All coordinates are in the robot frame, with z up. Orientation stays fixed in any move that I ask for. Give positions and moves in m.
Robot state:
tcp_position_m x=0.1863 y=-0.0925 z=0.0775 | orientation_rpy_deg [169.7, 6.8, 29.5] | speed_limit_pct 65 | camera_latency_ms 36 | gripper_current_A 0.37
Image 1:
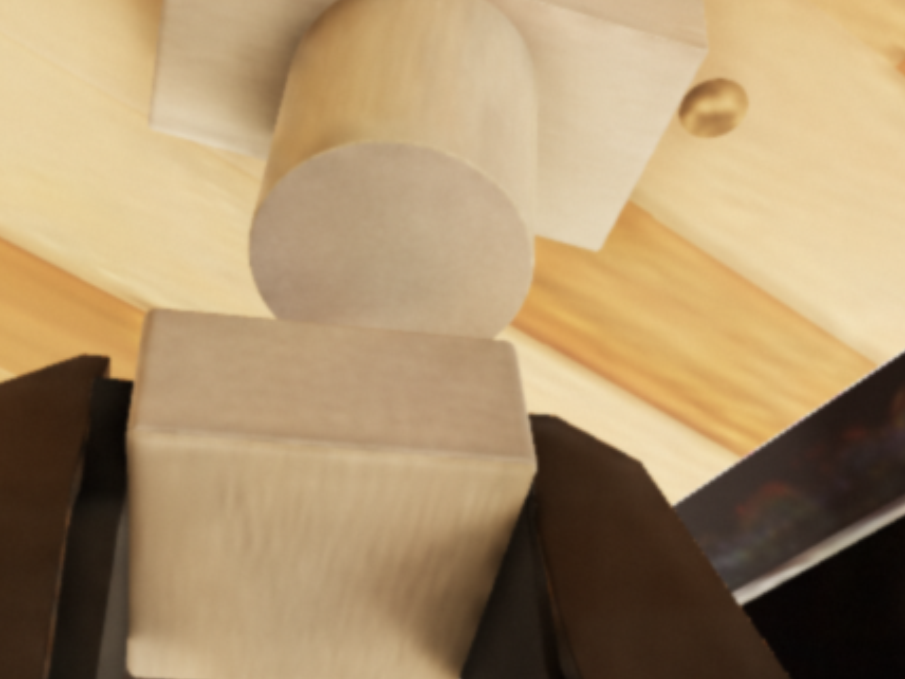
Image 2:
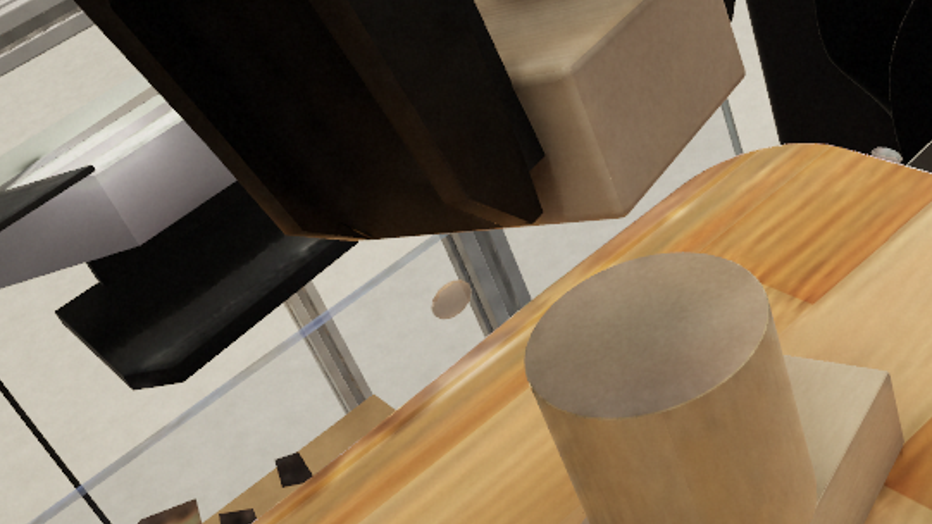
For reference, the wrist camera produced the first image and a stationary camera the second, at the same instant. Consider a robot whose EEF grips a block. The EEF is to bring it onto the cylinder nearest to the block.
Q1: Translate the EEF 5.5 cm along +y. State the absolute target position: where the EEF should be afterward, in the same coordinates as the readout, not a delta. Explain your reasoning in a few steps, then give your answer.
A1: Now at x=0.1863 y=-0.0925 z=0.0775
Move by x=0.0000 y=0.0550 z=0.0000
x: 0.1863 + 0.0000 = 0.1863
y: -0.0925 + 0.0550 = -0.0375
z: 0.0775 + 0.0000 = 0.0775
Final answer: x=0.1863 y=-0.0375 z=0.0775
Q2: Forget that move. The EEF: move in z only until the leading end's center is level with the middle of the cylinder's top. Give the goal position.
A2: x=0.1863 y=-0.0925 z=0.0507
